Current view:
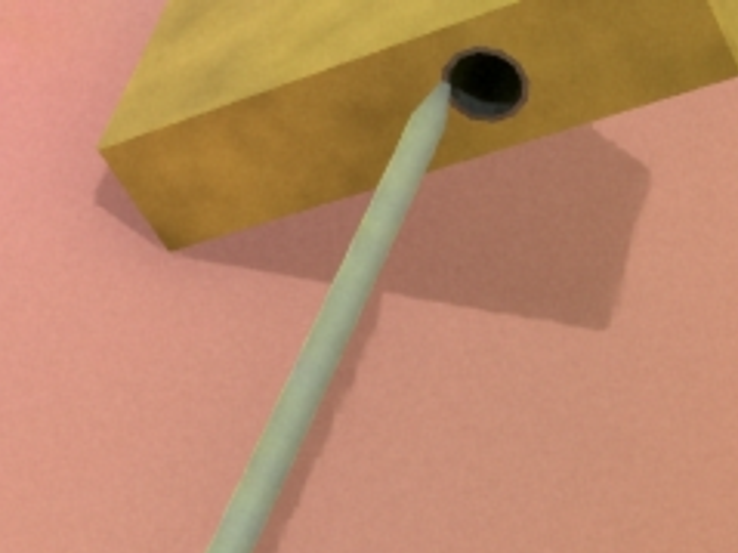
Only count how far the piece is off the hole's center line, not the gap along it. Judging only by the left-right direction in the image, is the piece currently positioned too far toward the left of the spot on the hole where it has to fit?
Yes
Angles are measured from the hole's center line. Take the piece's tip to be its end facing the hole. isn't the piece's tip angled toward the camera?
no
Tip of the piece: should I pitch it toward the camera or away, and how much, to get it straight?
Toward, 2°
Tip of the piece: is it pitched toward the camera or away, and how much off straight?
Away, 2°
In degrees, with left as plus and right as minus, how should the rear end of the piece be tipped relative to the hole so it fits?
-3°
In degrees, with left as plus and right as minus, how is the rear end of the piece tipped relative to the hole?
+3°
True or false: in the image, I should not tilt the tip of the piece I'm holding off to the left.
False
